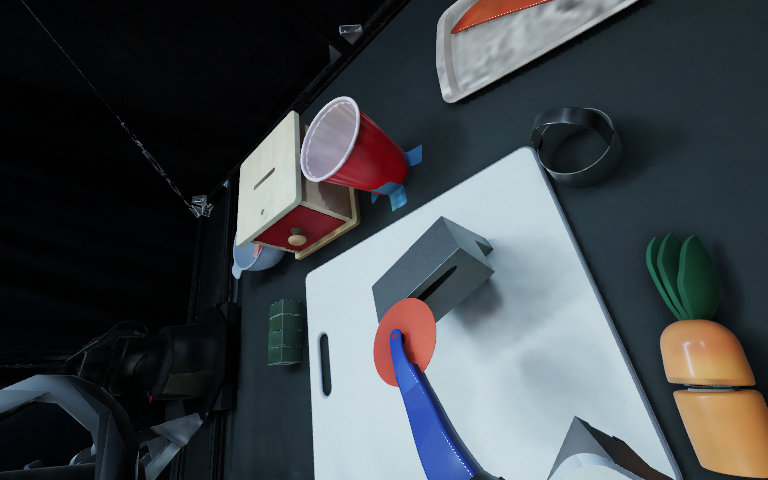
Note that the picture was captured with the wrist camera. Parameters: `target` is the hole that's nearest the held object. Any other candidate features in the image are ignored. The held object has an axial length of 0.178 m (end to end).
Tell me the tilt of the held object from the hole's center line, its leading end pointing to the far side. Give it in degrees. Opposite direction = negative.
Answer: 1

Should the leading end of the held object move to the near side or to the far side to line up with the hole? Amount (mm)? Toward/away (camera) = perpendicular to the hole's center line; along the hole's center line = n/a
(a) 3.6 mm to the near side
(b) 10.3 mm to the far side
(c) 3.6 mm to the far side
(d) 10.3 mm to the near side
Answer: a

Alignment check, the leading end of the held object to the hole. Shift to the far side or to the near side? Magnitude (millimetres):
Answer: Near side, 3.6 mm
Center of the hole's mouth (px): (427, 292)
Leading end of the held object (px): (387, 311)
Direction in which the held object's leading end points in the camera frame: [-0.34, -0.49, 0.80]
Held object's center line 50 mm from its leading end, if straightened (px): (400, 367)
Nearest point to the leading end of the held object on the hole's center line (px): (428, 296)
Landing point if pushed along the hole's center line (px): (386, 308)
